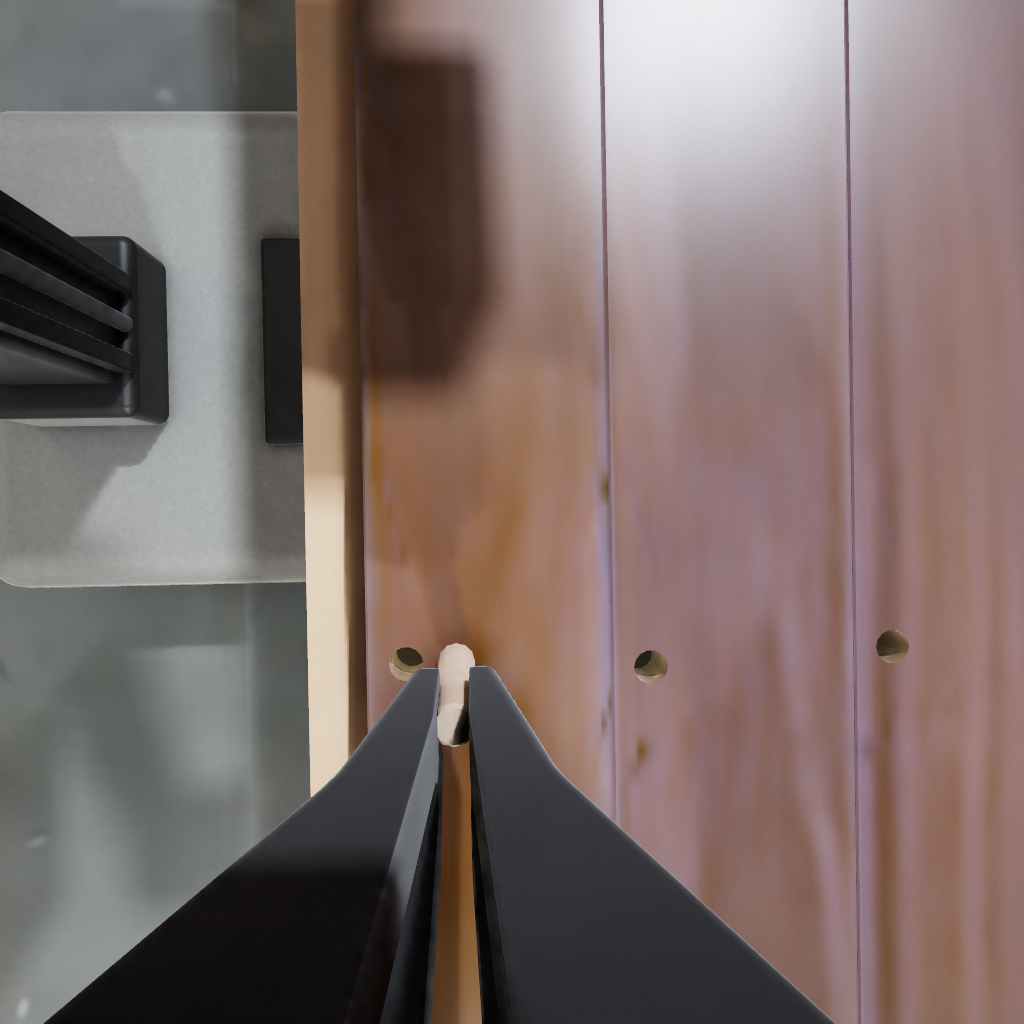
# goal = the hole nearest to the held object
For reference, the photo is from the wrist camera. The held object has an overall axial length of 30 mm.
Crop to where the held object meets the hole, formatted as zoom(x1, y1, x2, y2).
zoom(320, 550, 550, 780)
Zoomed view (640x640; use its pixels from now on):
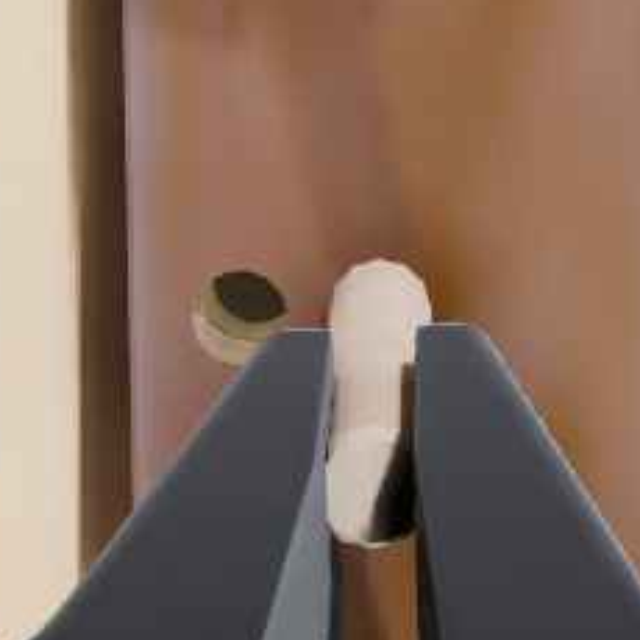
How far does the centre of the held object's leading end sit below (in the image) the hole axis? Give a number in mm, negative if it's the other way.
-1.2
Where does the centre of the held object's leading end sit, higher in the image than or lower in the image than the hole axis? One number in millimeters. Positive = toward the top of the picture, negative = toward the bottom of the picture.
+1.2
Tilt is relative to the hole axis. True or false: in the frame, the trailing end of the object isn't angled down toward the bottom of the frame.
False
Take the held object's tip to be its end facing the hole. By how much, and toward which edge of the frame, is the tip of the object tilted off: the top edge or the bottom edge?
5° toward the top edge
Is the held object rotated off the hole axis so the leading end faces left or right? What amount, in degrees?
1° left
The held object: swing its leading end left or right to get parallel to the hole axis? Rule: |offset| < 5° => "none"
none
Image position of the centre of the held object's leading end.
(380, 305)
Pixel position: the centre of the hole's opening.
(239, 317)
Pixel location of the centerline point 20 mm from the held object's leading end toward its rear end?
(375, 418)
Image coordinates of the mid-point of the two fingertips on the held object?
(378, 428)
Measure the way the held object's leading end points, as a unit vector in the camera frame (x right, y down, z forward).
[-0.05, -0.10, 0.99]
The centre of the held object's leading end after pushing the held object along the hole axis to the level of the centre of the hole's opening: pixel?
(381, 296)
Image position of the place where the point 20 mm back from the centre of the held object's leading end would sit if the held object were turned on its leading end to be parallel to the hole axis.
(370, 383)
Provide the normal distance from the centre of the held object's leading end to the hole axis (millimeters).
8.2
